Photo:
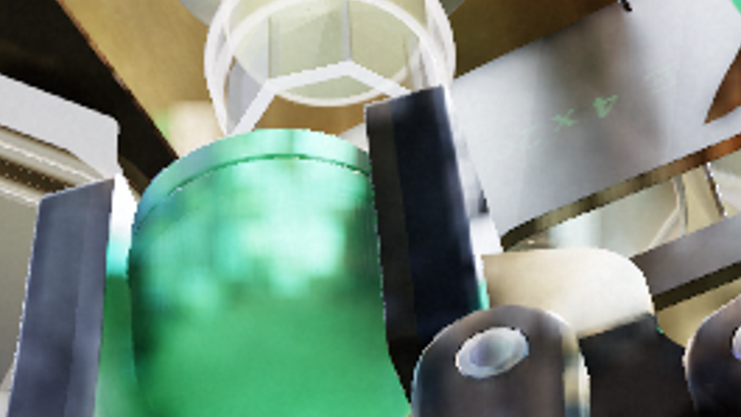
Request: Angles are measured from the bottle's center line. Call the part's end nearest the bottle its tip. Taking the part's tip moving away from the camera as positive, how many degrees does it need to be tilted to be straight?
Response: 12°

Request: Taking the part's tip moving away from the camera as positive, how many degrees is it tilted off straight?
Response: -12°

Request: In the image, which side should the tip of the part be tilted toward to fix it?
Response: Right

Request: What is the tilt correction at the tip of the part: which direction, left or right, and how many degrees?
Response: Right, 4°

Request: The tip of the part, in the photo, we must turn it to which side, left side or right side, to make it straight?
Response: right

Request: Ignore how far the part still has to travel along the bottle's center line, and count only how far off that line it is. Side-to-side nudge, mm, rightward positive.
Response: 6.0 mm

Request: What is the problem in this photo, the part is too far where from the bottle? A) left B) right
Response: A

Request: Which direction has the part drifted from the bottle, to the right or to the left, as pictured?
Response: It has drifted to the left.
